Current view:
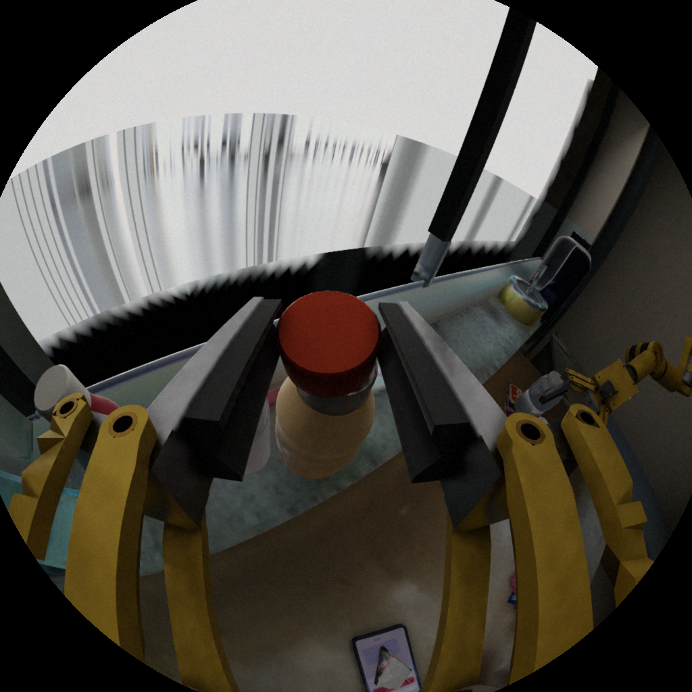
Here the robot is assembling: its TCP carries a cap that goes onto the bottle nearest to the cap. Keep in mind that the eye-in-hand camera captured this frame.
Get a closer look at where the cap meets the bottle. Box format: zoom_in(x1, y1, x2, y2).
zoom_in(250, 260, 440, 450)
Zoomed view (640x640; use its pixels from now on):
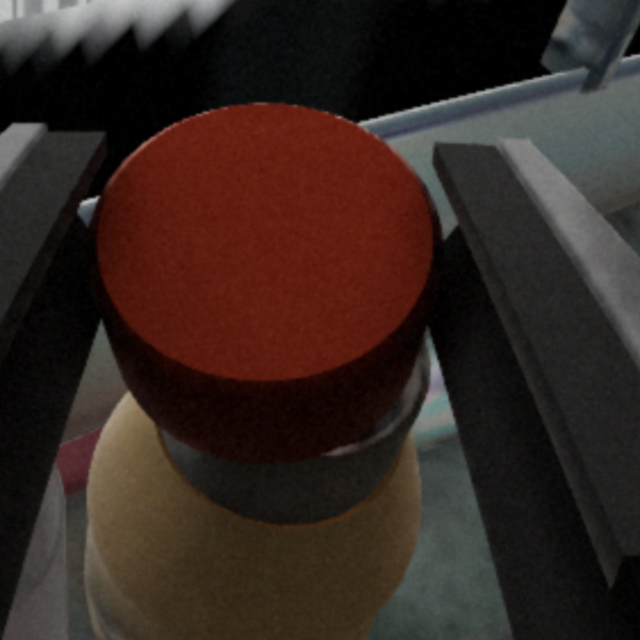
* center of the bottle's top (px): (302, 345)
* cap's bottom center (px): (266, 317)
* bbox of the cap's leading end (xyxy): [112, 194, 420, 463]
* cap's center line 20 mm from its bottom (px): (264, 227)
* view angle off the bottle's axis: 38.3°
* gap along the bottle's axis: 5.0 mm
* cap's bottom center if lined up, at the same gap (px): (309, 322)
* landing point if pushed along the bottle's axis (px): (260, 340)
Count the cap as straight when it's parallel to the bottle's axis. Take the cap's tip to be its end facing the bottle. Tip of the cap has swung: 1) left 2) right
2
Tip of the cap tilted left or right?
Right
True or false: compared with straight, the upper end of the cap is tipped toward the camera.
True
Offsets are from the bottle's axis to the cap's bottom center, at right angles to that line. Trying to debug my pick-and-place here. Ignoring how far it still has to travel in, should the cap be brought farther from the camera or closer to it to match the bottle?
Farther
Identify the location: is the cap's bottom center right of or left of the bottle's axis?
left
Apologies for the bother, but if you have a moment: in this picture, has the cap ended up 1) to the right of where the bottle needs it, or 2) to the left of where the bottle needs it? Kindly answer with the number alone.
2
